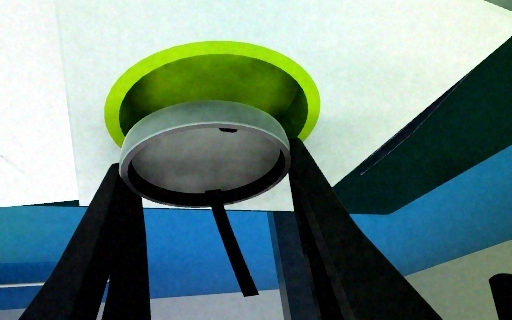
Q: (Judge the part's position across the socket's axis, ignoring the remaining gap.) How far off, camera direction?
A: 4.7 mm too far from the camera.

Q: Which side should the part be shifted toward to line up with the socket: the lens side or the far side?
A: the lens side

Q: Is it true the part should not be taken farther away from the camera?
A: Yes

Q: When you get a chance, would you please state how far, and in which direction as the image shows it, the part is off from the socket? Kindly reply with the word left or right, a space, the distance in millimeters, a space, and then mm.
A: left 3.5 mm

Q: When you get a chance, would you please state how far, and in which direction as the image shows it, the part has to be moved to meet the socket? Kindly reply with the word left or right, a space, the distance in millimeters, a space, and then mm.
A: right 3.5 mm

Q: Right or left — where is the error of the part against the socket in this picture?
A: Left
